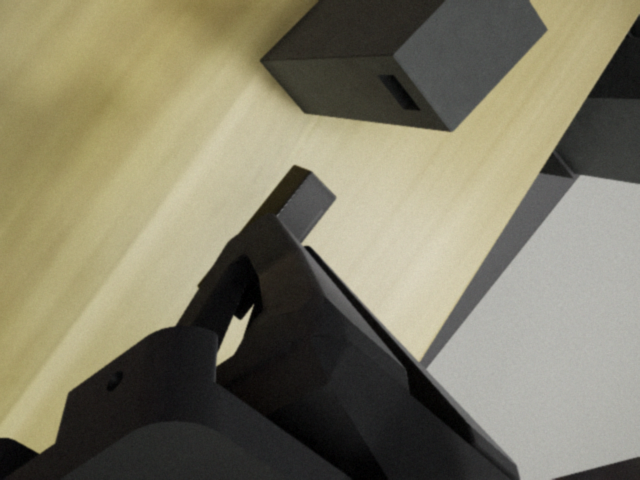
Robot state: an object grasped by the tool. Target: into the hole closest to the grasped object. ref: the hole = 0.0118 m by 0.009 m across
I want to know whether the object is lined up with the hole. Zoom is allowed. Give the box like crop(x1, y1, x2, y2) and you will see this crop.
crop(210, 0, 450, 240)
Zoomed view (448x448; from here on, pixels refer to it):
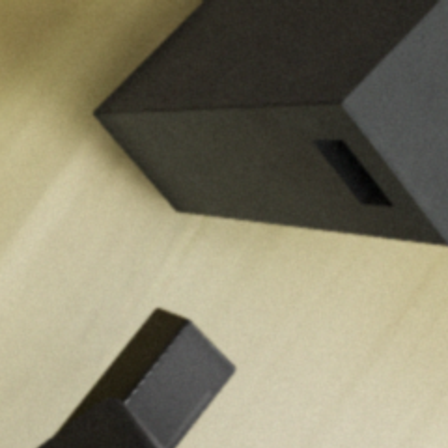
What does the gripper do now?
Swing the object's tail end 5 deg left, pivoting on its leading end. Roll it 11 deg counterclockwise, as seen from its tail end. Shift the object 3 mm toward the camera. Then slide it straight in.
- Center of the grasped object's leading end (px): (197, 337)
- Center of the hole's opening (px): (352, 172)
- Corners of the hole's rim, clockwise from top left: (310, 139), (342, 139), (394, 206), (361, 203)
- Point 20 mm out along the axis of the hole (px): (251, 277)
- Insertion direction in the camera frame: [0.68, -0.72, 0.14]
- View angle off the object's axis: 79 deg
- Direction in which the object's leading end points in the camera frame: [0.61, -0.78, 0.14]
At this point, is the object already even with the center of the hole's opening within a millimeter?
No
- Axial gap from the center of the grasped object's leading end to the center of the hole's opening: 30 mm
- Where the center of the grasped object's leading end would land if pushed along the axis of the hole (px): (348, 179)
